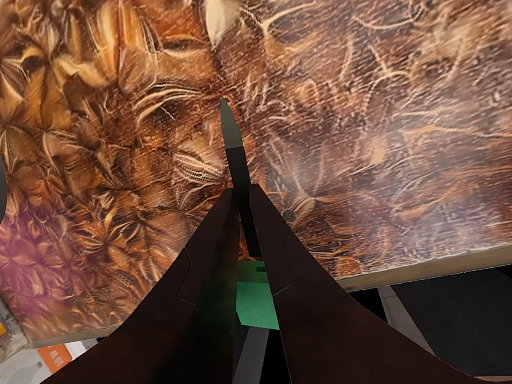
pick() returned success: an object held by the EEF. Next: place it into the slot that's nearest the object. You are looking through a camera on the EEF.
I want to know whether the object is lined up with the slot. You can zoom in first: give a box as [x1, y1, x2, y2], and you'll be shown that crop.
[220, 200, 320, 300]
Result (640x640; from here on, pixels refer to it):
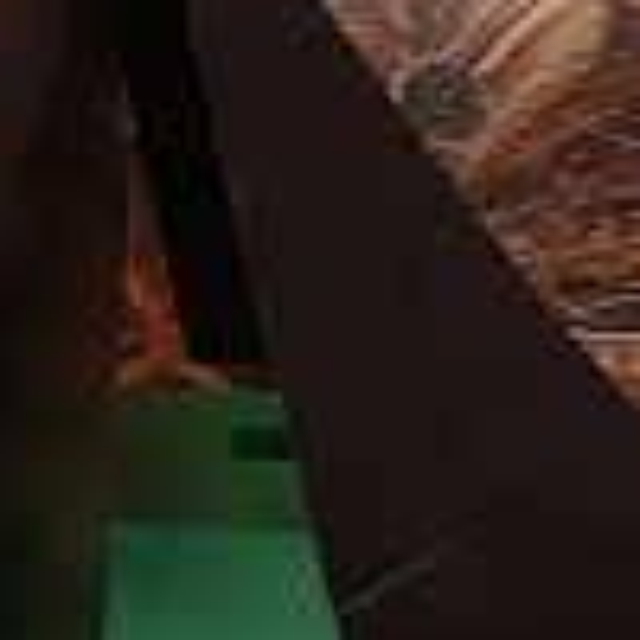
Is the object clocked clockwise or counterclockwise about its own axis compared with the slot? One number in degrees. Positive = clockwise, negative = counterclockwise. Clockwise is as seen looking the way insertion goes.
-7
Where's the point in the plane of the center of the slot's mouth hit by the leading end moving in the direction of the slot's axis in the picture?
[259, 447]
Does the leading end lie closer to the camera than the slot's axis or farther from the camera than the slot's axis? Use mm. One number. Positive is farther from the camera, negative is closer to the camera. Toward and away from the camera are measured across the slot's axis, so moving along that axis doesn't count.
+0.5
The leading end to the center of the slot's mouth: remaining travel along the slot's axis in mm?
10.2 mm
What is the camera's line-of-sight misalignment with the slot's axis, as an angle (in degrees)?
45°
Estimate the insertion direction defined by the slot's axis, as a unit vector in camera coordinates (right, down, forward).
[0.19, 0.91, 0.37]
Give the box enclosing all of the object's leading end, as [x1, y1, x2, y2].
[190, 352, 285, 368]
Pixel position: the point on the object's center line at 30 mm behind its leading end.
[174, 56]
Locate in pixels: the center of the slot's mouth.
[288, 444]
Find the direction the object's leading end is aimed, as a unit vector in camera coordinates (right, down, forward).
[0.16, 0.91, 0.38]
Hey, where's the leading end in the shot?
[237, 360]
